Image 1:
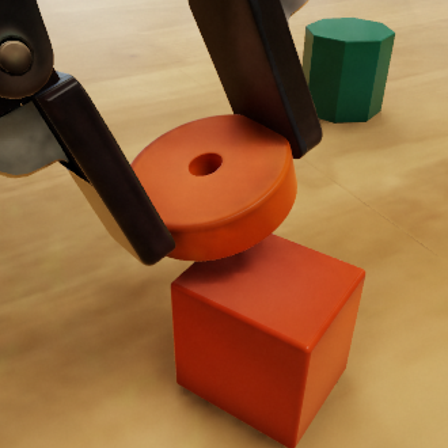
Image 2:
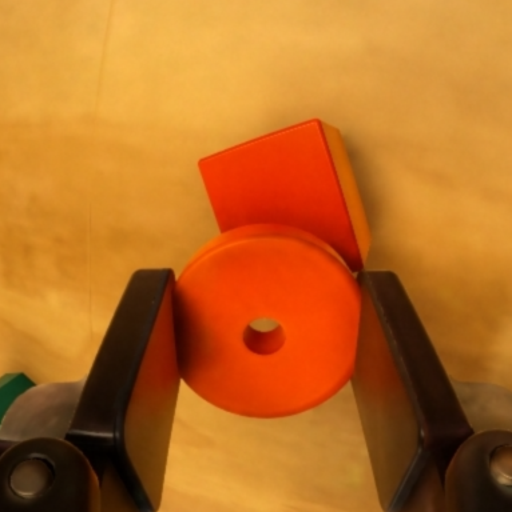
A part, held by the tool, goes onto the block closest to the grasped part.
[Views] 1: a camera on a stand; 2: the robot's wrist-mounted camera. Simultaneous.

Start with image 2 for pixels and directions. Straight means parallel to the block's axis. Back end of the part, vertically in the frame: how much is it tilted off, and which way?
2°, down
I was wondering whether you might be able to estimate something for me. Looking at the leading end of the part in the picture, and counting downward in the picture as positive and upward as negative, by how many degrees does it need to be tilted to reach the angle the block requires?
+2°
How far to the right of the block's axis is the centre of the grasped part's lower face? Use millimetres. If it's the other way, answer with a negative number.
0
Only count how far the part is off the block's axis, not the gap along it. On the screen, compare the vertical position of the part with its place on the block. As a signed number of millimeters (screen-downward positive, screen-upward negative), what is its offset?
+19 mm
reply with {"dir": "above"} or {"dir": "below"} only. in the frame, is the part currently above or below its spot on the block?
{"dir": "below"}
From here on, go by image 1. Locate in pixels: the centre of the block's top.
(269, 274)
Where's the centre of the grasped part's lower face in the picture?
(215, 199)
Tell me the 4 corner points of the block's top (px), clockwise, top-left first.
(166, 282), (239, 218), (368, 267), (310, 351)
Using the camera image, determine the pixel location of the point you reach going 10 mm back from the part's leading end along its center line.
(203, 165)
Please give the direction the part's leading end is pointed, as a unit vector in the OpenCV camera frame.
[0.25, 0.68, 0.69]
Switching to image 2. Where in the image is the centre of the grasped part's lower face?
(266, 314)
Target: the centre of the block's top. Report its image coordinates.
(277, 213)
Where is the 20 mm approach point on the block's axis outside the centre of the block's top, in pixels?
(245, 231)
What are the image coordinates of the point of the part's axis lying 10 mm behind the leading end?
(267, 337)
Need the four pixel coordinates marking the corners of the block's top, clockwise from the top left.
(193, 160), (318, 115), (365, 271), (242, 301)
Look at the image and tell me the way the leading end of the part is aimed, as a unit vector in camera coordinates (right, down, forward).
[-0.04, -0.38, 0.92]
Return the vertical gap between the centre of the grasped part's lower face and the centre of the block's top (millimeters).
9
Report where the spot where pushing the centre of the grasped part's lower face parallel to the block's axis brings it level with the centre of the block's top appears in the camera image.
(278, 298)
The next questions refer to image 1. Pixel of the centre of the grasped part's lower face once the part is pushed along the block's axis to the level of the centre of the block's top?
(215, 233)
